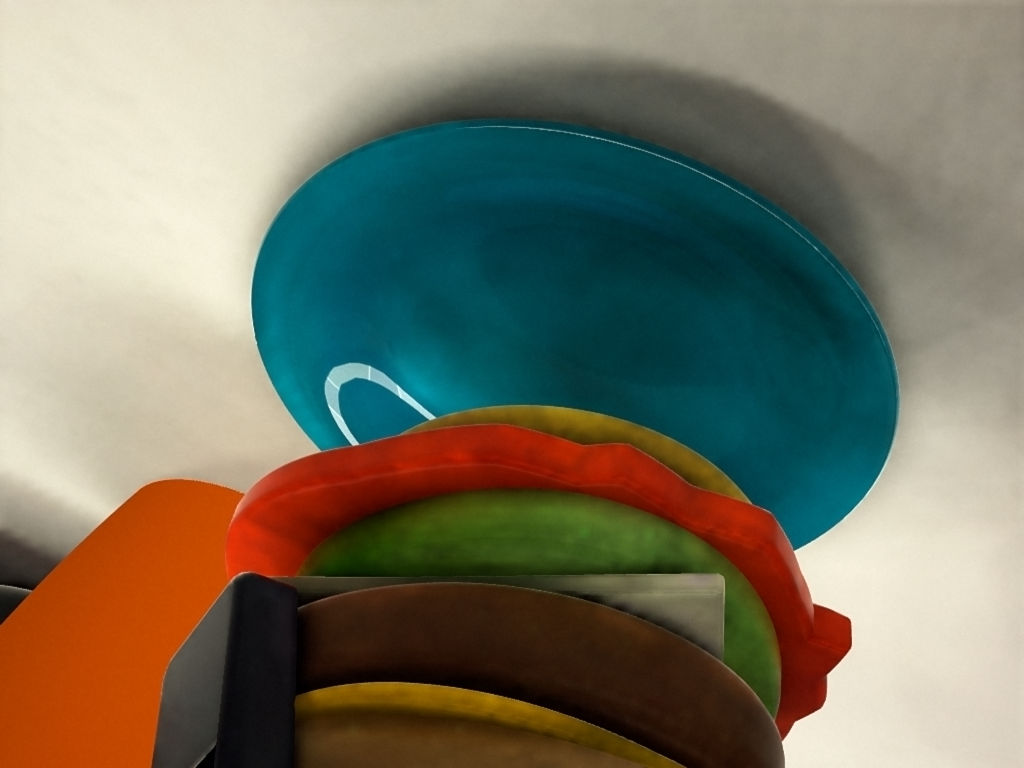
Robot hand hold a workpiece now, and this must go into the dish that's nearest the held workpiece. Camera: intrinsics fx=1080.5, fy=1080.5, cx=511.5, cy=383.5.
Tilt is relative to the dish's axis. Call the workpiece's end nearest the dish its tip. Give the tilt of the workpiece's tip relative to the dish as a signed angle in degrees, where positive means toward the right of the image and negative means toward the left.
-5°
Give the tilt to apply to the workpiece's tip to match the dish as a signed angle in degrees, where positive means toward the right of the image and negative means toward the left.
+5°
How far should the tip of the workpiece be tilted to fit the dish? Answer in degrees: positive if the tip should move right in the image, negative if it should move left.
+5°
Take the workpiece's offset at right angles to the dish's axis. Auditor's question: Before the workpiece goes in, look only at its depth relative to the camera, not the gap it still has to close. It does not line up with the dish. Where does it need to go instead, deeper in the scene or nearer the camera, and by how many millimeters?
Nearer the camera, 4.7 mm
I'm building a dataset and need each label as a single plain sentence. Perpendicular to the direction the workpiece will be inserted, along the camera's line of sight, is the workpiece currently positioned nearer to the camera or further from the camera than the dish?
It is positioned further from the camera.
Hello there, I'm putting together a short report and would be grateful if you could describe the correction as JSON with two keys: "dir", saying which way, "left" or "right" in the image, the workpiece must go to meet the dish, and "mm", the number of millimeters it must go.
{"dir": "left", "mm": 5.4}
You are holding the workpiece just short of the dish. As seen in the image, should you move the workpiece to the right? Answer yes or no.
No
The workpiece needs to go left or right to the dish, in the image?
Left
